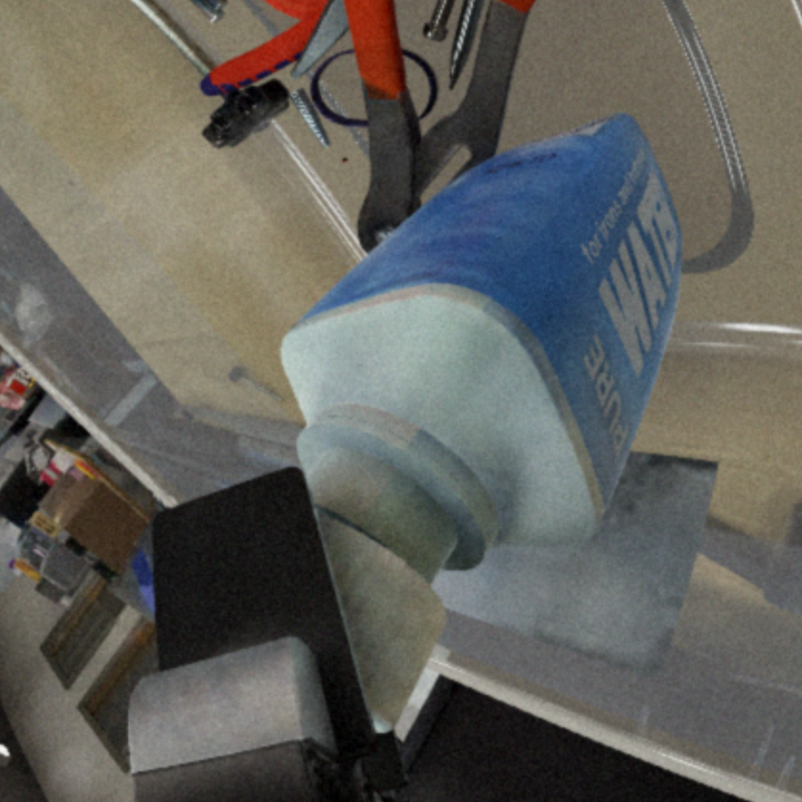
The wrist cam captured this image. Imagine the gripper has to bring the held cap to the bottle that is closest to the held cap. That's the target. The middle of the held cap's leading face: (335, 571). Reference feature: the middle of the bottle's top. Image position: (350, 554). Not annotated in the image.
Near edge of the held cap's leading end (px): (362, 531)
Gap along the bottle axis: 4 mm
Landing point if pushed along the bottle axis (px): (347, 555)
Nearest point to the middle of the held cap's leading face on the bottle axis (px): (338, 571)
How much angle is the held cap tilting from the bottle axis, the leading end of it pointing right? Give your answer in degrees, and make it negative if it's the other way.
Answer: -6
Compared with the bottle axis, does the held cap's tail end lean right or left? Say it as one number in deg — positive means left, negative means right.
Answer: -6
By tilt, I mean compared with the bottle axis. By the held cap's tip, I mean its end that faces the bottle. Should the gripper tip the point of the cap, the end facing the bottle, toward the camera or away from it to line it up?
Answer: Toward the camera
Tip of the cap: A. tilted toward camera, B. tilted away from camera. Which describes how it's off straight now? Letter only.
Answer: B
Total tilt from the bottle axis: 8 degrees
